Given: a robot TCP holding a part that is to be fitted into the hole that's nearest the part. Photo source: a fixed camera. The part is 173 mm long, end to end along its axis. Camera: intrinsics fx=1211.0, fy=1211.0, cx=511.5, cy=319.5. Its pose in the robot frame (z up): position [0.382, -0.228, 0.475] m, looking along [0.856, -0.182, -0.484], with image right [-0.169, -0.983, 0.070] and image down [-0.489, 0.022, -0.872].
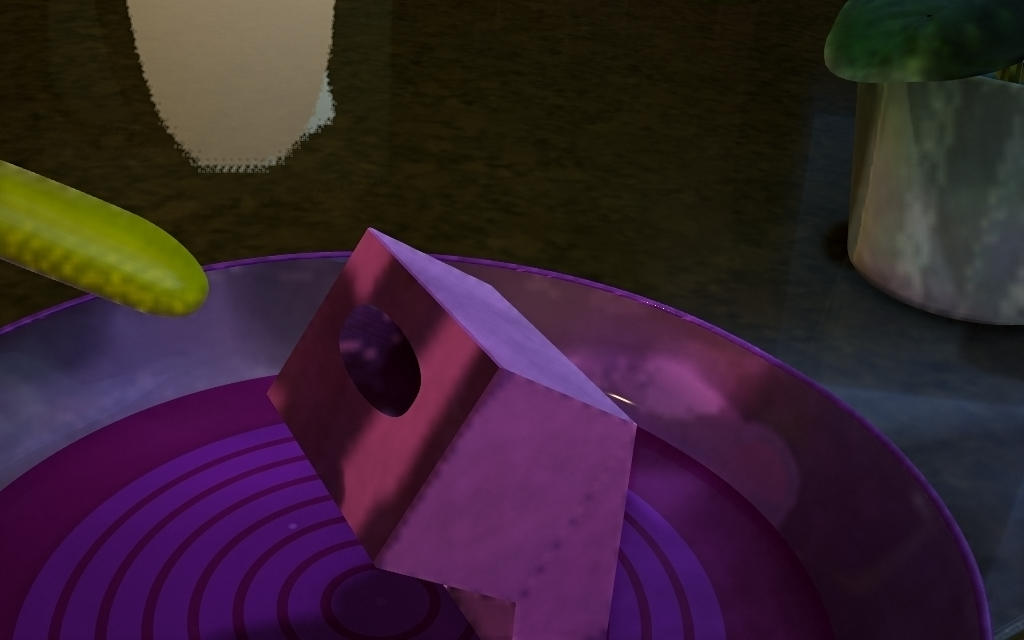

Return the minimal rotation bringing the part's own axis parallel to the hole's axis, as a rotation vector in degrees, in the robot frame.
[0, 0, 0]
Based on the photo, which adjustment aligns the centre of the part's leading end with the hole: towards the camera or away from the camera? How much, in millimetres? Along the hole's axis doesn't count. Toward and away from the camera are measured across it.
7.4 mm towards
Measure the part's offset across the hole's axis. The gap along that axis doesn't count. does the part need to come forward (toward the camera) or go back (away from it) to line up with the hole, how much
forward, 7.4 mm
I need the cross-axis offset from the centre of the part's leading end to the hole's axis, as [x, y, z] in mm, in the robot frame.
[-6.5, -3.3, 1.6]
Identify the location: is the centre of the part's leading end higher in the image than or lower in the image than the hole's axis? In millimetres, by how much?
0.4 mm higher
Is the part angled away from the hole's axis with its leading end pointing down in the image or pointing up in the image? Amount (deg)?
0°
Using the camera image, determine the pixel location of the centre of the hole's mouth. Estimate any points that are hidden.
(378, 358)
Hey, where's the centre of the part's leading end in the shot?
(201, 285)
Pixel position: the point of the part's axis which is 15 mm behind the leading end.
(102, 247)
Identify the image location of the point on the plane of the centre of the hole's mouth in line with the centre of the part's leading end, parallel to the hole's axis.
(353, 346)
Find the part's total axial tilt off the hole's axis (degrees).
1
